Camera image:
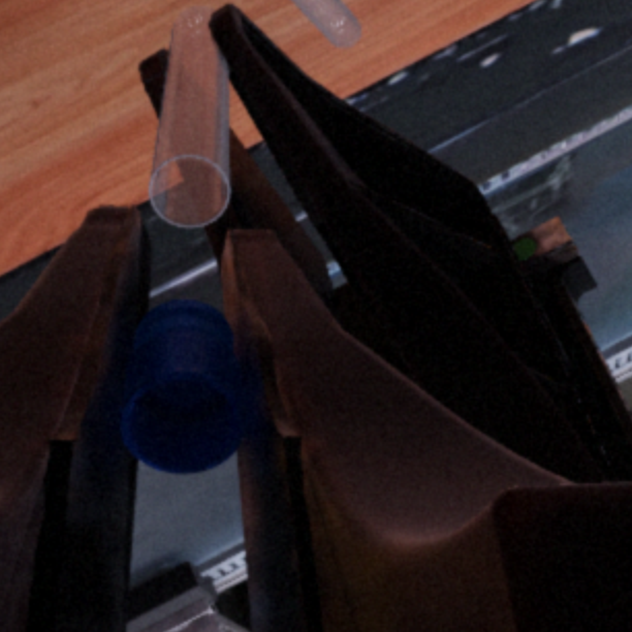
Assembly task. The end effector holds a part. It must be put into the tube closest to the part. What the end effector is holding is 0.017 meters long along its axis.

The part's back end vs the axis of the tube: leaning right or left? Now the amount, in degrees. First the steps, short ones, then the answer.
Leading end at (184, 333)
10 mm back along its center line: (183, 385)
If it were straight, that would be at (180, 385)
The difference has a component of 2.6 px right
At about 9.46 px/mm, that's 2.6 / 9.46 = 0.3 mm
Its back end leans asin(0.3 / 10) = 2° that way, so its leading end points left
=> Right, 2°
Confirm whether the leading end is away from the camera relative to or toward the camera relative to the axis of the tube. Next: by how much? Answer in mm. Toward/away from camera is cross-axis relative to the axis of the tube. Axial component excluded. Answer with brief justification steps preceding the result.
Leading end at (184, 333), tube at (189, 192)
Gap along the axis ≈ 45.5 mm
Pushed straight in, it lands at (194, 162)
Its miss has a component of 29.8 px toward the camera
Scale that way ≈ 6.11 px/mm
Offset = 29.8 / 6.11 = 4.9 mm
=> Toward, 4.9 mm
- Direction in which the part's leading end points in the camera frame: [-0.03, -0.48, 0.88]
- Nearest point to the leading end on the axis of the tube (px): (177, 368)
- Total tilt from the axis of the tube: 2°
